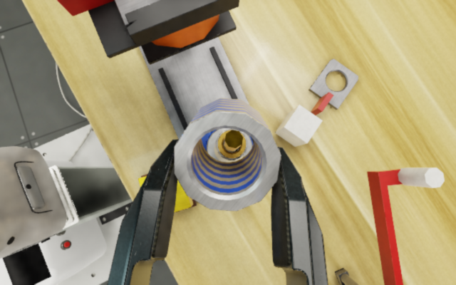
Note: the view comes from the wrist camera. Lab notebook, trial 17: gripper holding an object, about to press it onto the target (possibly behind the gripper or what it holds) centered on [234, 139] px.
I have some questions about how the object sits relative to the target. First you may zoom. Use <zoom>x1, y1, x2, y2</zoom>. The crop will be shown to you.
<zoom>180, 70, 300, 190</zoom>
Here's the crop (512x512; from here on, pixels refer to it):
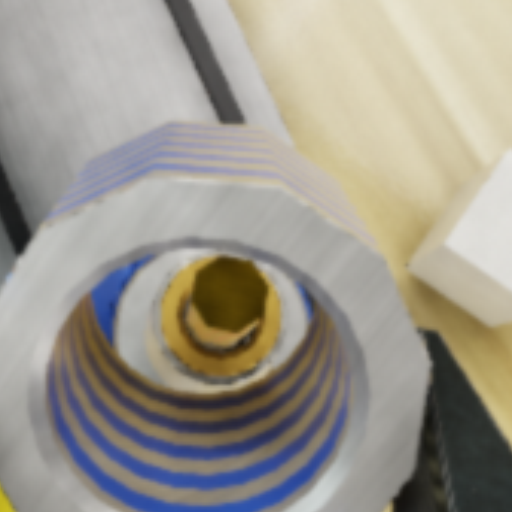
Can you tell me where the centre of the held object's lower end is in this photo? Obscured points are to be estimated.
(204, 285)
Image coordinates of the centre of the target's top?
(230, 294)
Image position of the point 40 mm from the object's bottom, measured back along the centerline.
(199, 388)
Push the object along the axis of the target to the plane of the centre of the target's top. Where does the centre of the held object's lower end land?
(202, 293)
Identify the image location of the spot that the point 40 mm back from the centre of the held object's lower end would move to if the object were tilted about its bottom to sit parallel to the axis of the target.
(215, 239)
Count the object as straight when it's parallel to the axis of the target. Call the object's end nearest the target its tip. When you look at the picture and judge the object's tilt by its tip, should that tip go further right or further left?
The tip should go further left.
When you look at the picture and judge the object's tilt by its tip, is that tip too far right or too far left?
The tip is too far right.
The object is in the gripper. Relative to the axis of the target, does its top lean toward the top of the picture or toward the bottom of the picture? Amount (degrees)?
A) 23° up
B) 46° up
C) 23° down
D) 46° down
C
